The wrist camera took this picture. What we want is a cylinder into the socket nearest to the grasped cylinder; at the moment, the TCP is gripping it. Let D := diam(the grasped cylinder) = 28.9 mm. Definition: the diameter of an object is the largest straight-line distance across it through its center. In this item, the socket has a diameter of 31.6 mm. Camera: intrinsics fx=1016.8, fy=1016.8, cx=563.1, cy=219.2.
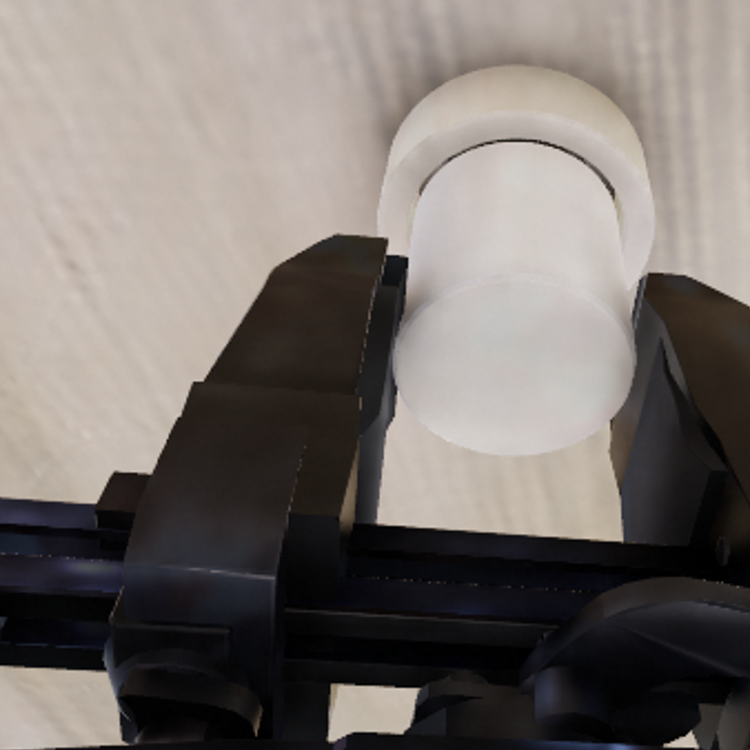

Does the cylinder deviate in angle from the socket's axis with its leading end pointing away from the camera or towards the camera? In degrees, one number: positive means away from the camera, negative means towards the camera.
+1
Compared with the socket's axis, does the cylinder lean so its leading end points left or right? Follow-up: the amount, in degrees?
0°
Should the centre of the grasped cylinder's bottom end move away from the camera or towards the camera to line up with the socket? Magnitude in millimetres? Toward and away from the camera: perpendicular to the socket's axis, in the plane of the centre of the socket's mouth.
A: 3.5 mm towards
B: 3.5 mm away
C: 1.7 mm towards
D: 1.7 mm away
B
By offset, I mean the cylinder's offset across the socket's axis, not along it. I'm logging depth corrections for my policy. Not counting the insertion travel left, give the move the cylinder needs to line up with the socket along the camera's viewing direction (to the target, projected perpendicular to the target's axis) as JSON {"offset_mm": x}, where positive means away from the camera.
{"offset_mm": 3.5}
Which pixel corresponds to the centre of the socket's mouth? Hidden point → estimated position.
(517, 234)
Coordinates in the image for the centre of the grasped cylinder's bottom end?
(516, 229)
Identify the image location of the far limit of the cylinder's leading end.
(515, 309)
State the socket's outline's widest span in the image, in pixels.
217 px
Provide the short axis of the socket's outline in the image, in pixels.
176 px
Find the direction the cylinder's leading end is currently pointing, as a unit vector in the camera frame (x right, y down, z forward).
[-0.03, -0.55, 0.83]
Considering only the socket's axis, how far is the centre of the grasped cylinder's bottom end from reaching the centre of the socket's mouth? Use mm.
3.8 mm
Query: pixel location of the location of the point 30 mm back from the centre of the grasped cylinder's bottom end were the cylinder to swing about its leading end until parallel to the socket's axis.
(515, 375)
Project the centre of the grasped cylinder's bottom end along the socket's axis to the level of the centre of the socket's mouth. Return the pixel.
(516, 214)
